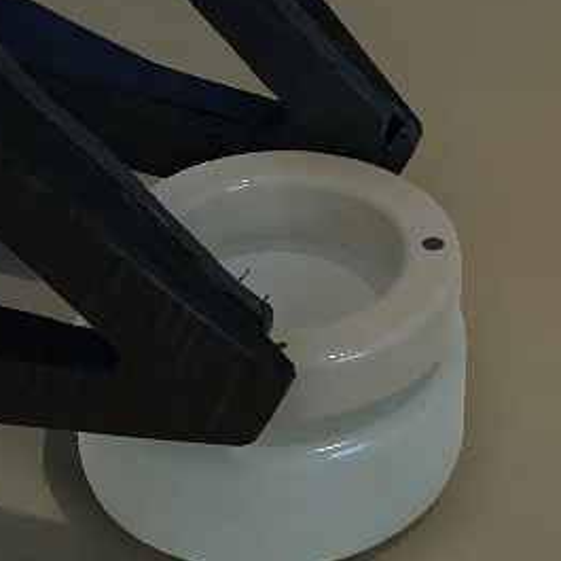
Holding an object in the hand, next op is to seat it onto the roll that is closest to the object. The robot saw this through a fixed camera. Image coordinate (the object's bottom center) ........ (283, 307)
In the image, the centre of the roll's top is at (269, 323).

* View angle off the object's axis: 51°
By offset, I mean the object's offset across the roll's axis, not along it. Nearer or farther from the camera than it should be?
nearer
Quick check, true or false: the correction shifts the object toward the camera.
False
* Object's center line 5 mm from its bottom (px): (282, 271)
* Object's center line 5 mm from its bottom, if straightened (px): (282, 271)
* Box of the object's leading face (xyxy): [104, 204, 459, 427]
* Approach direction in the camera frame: [-0.04, 0.81, 0.58]
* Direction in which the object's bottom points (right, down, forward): [-0.05, 0.82, 0.57]
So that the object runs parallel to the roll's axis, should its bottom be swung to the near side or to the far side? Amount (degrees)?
0°
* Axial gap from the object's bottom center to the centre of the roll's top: 2.8 mm
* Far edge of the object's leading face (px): (278, 204)
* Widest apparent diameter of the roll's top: 395 px
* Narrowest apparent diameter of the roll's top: 251 px
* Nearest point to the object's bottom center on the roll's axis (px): (268, 303)
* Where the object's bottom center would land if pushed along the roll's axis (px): (284, 327)
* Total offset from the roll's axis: 1.8 mm
